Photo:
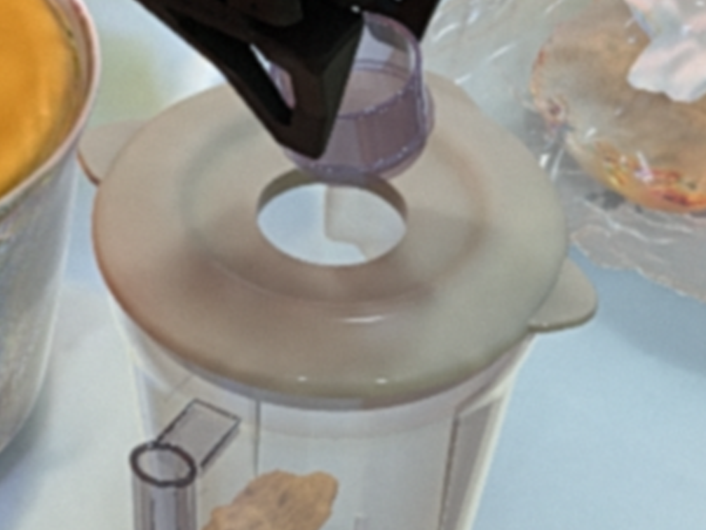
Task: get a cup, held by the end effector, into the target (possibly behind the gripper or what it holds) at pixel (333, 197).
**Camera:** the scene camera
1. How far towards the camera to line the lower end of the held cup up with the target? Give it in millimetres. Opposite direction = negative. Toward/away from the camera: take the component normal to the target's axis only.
1.3
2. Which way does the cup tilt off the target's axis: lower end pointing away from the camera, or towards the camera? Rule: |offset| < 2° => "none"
Away
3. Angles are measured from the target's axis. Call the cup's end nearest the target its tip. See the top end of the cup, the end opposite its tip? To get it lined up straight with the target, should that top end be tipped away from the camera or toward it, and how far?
Away from the camera, 5 degrees.
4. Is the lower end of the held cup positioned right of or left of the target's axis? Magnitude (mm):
Right, 5.7 mm
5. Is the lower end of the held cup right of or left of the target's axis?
Right
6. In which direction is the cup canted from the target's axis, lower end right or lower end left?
Right
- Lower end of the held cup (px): [357, 137]
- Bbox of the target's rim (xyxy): [175, 98, 490, 304]
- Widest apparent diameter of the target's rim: 314 px
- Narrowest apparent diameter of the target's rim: 205 px
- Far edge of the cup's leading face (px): [359, 88]
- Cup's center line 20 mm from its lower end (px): [349, 87]
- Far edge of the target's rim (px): [341, 98]
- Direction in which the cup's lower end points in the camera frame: [0.11, 0.69, 0.71]
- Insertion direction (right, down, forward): [-0.07, 0.76, 0.65]
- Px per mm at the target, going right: 3.5
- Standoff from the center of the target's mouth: 21.8 mm
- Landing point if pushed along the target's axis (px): [353, 195]
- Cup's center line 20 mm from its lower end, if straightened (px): [361, 83]
